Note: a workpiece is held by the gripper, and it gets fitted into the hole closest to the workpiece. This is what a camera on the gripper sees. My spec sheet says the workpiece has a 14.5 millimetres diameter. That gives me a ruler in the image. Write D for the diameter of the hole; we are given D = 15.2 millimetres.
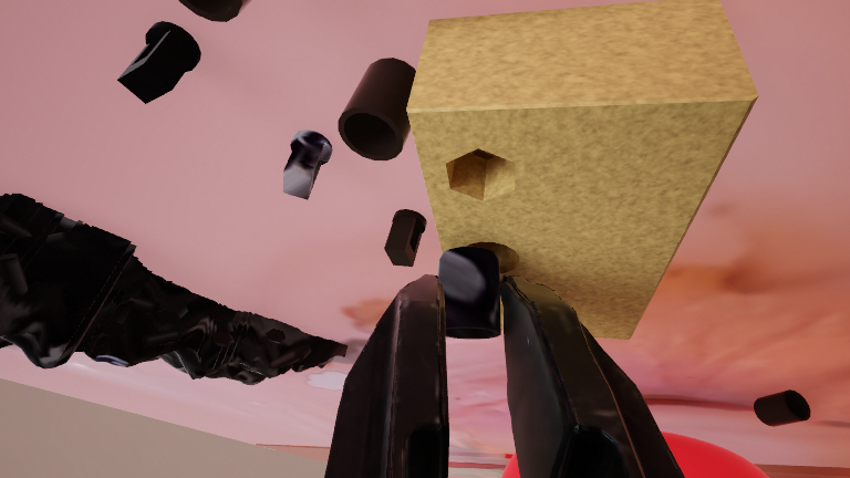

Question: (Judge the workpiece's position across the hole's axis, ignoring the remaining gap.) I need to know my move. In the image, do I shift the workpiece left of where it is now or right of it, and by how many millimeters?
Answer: Right of it, 5.1 mm
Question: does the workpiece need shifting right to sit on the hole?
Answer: yes
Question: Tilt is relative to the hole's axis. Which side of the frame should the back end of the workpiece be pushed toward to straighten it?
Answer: Left
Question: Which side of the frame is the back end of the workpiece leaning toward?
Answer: Right
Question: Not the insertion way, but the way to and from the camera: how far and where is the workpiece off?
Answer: 4.8 mm too close to the camera
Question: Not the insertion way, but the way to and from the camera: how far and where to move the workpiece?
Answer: 4.8 mm farther from the camera
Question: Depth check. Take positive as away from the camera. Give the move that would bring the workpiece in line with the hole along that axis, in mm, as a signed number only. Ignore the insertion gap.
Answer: +4.8
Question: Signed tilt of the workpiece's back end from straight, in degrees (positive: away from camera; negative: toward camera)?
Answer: +12°
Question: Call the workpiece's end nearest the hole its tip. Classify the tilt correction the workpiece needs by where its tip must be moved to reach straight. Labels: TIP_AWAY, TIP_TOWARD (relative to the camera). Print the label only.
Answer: TIP_AWAY
